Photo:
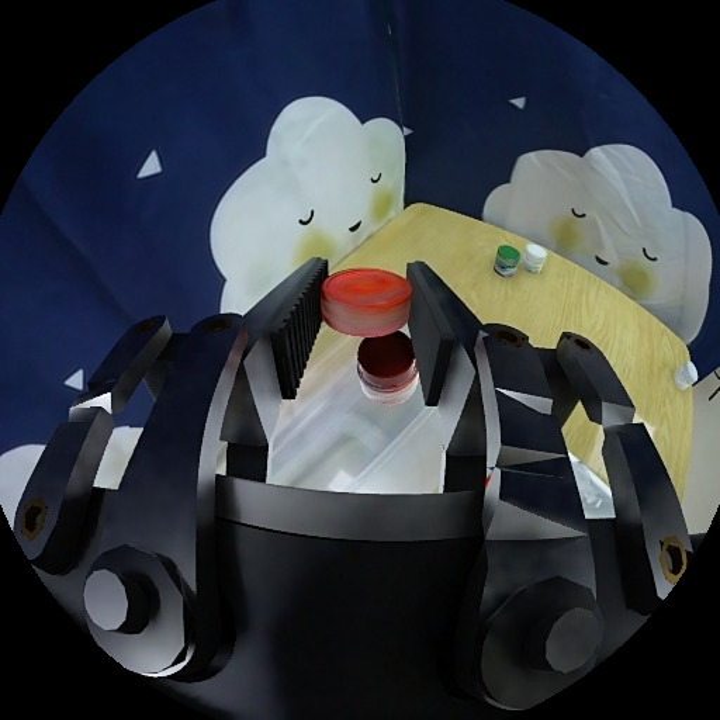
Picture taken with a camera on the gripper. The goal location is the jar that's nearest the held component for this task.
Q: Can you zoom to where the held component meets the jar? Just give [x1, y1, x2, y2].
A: [270, 220, 450, 400]
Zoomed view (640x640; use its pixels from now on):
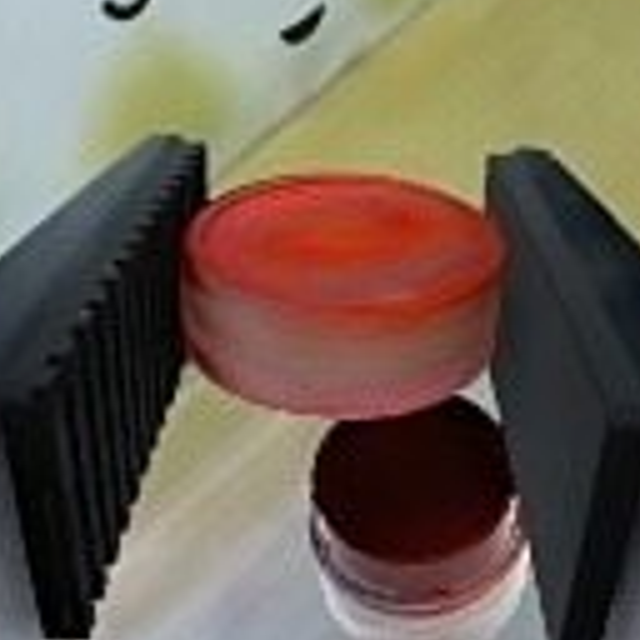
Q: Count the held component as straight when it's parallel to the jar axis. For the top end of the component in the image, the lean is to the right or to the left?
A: right
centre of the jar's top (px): [414, 471]
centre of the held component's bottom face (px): [339, 328]
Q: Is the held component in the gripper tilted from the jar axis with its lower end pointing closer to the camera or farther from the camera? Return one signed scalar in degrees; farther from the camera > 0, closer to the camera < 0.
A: -17
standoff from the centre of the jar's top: 31 mm
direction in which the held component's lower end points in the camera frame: [-0.01, 0.74, 0.67]
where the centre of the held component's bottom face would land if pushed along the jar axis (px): [368, 476]
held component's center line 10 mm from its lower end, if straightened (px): [326, 264]
